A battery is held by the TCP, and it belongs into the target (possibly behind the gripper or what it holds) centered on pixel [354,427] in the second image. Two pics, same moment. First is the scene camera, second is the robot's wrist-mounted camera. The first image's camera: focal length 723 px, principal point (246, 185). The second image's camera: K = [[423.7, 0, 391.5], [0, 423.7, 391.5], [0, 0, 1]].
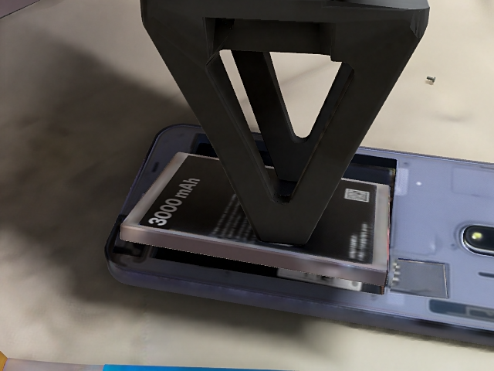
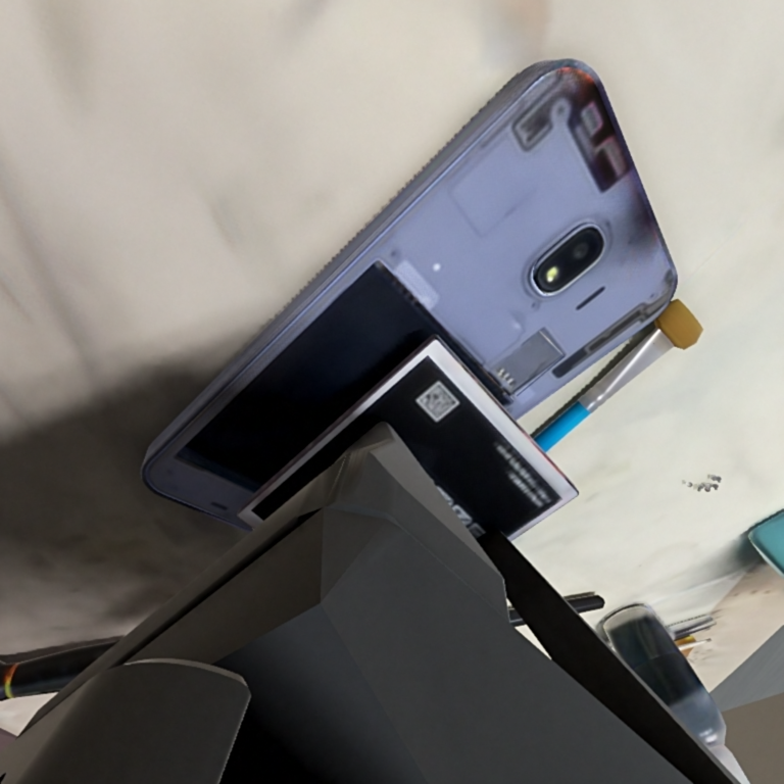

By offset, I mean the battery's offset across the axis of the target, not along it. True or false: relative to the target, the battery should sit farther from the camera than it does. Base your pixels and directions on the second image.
False
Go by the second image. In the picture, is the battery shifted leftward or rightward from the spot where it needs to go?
It's shifted rightward.
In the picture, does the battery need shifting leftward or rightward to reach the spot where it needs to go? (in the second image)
It needs shifting leftward.
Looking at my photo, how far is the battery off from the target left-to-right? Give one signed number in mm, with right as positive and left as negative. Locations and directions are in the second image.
+9.5 mm
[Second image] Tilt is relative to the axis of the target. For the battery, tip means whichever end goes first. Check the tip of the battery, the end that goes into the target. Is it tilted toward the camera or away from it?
Away from it
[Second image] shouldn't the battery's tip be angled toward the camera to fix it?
yes
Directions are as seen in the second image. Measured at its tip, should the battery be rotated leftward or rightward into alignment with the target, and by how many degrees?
Leftward, 9.8°
